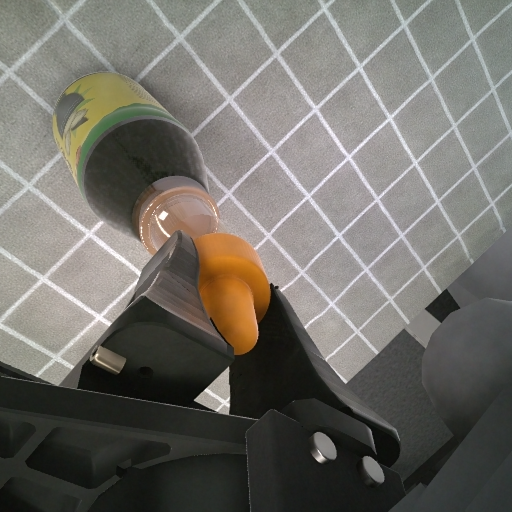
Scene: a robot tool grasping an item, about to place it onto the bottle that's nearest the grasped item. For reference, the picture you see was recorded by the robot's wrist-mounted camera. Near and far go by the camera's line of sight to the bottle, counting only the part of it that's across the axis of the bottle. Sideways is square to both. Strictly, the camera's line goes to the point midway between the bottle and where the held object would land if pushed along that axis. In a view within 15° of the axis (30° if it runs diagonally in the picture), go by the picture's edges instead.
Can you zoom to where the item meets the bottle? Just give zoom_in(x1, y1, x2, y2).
zoom_in(150, 130, 420, 400)
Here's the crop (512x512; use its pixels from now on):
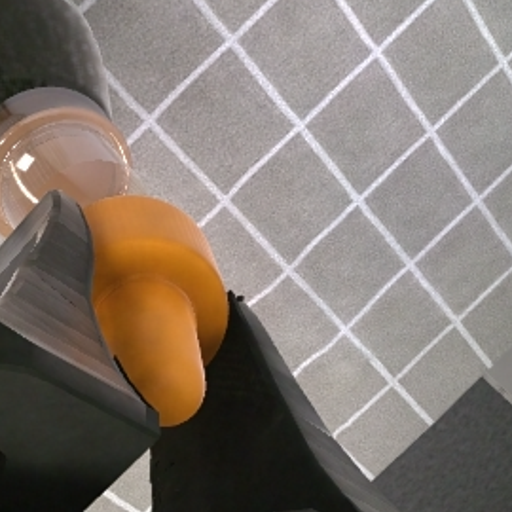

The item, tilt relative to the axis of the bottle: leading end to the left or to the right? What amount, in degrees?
7° right

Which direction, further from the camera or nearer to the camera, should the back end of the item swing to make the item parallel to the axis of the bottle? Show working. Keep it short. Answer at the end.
Leading end at [125, 276]
30 mm back along its center line: [154, 356]
If it were straight, that would be at [195, 371]
The difference has a component of 31.9 px nearer to the camera
At about 4.66 px/mm, that's 31.9 / 4.66 = 6.8 mm
Its back end leans asin(6.8 / 30) = 13° that way, so its leading end points further from the camera
Final answer: further

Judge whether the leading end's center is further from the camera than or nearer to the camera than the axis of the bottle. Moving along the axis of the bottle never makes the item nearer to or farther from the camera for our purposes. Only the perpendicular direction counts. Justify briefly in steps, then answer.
Leading end at [125, 276], bottle at [63, 187]
Gap along the axis ≈ 31.4 mm
Pushed straight on, it lands at [67, 197]
Its miss has a component of 10.9 px further from the camera
Scale that way ≈ 4.23 px/mm
Offset = 10.9 / 4.23 = 2.6 mm
Final answer: further

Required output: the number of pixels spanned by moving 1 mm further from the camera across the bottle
4.3

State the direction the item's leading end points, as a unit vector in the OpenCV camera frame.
[-0.21, -0.38, 0.90]
